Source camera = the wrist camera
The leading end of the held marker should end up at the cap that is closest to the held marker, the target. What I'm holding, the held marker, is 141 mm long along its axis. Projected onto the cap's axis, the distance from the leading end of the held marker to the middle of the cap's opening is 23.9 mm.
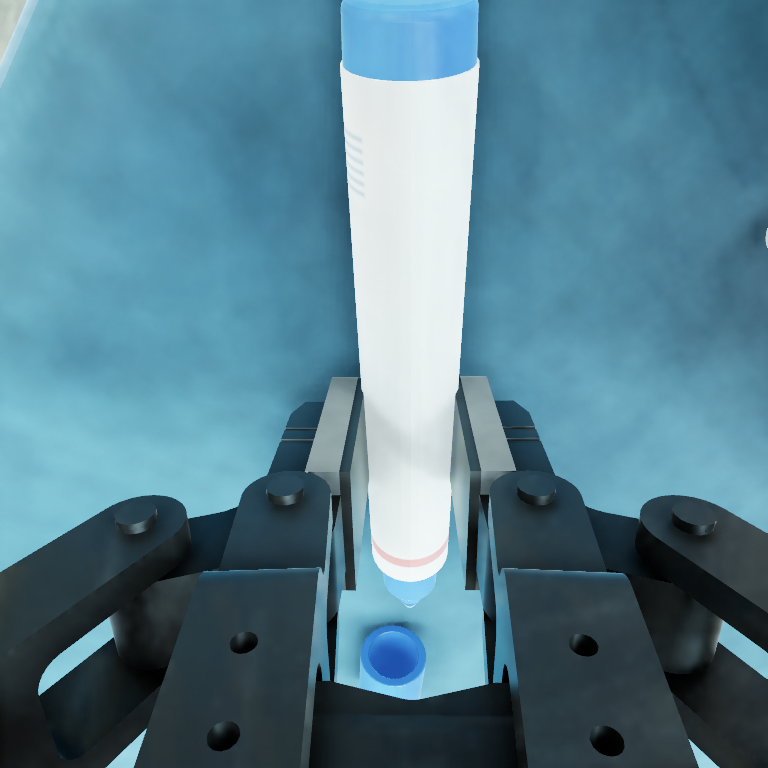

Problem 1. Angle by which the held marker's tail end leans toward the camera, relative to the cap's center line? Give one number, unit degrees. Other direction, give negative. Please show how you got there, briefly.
If it were straight, the held marker would be seen about 34° from end-on
It's seen about 30° from end-on
Its tail end leans 34 - 30 = 4° toward the camera, so its leading end points away from the camera
Answer: 4
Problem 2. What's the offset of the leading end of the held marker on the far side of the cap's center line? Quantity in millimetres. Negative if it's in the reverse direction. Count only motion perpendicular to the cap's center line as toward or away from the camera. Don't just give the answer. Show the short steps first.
Leading end at x=409, y=605, cap at x=393, y=654
Gap along the axis ≈ 23.9 mm
Pushed straight in, it lands at x=403, y=654
Its miss has a component of 1.4 px away from the camera
Scale that way ≈ 3.25 px/mm
Offset = 1.4 / 3.25 = 0.4 mm
Answer: 0.4
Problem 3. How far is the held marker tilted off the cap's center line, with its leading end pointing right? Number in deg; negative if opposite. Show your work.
Leading end at x=409, y=605
50 mm back along its center line: x=409, y=481
If it were straight, that would be at x=426, y=470
The difference has a component of 15.4 px left
At about 4.64 px/mm, that's 15.4 / 4.64 = 3.3 mm
Its tail end leans asin(3.3 / 50) = 4° that way, so its leading end points right
Answer: 4
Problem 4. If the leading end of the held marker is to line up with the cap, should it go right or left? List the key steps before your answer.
Leading end at x=409, y=605, cap at x=393, y=654
Gap along the axis ≈ 23.9 mm
Pushed straight in, it lands at x=403, y=654
Its miss has a component of 10.0 px right
Scale that way ≈ 3.49 px/mm
Offset = 10.0 / 3.49 = 2.9 mm
Answer: Left
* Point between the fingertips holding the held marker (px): x=408, y=436
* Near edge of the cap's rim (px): x=390, y=677
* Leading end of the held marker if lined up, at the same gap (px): x=398, y=605
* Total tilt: 6°
